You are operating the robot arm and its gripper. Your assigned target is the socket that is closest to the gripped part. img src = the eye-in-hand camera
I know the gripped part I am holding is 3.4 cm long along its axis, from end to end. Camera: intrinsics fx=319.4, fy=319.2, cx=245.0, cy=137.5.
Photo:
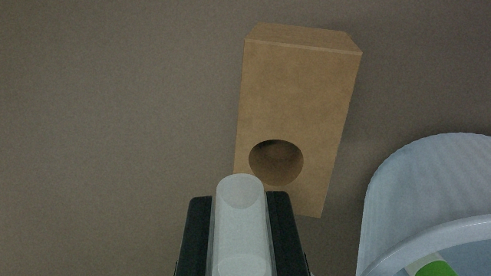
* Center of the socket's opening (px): (275, 163)
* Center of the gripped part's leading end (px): (240, 192)
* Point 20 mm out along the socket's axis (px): (271, 201)
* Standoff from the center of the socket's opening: 2.6 mm
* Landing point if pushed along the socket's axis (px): (241, 187)
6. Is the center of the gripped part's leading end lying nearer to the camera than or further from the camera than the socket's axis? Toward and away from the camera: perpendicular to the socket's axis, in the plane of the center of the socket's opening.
Further
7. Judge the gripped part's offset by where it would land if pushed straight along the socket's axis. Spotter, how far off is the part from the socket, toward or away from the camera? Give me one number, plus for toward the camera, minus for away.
-12.4 mm
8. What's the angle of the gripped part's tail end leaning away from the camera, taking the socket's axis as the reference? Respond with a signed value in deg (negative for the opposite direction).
-2
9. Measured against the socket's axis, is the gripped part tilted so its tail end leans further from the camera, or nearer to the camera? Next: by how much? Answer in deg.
Nearer, 2°
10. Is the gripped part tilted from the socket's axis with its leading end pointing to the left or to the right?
Left
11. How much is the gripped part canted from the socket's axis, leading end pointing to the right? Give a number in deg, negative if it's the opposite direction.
-10
